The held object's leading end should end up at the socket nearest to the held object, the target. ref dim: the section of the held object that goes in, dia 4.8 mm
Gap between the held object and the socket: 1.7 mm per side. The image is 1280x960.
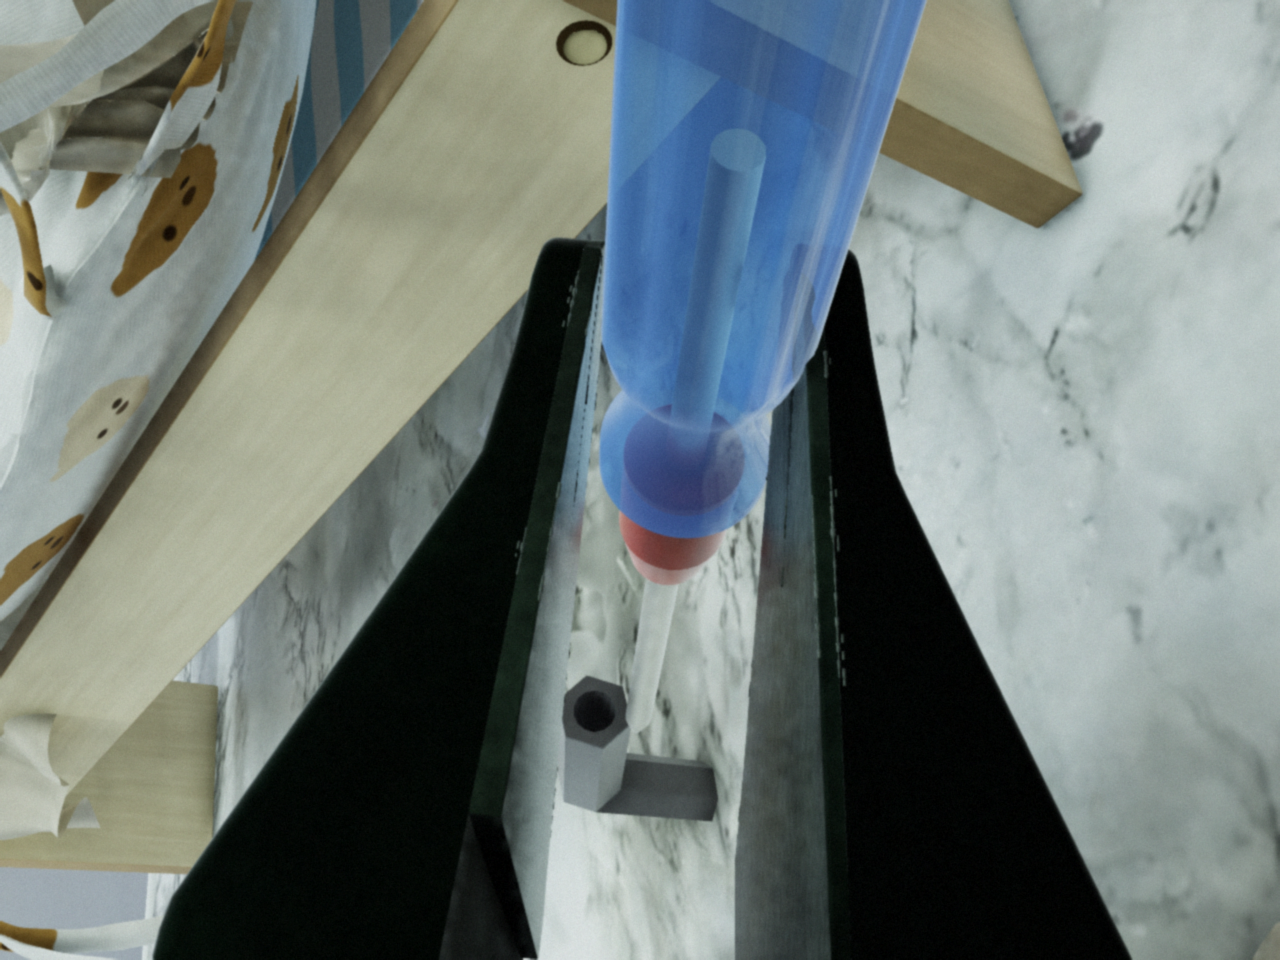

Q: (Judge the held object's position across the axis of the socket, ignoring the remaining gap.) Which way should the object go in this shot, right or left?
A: It should go left.

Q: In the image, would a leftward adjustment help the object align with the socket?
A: Yes

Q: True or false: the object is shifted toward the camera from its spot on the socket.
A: True
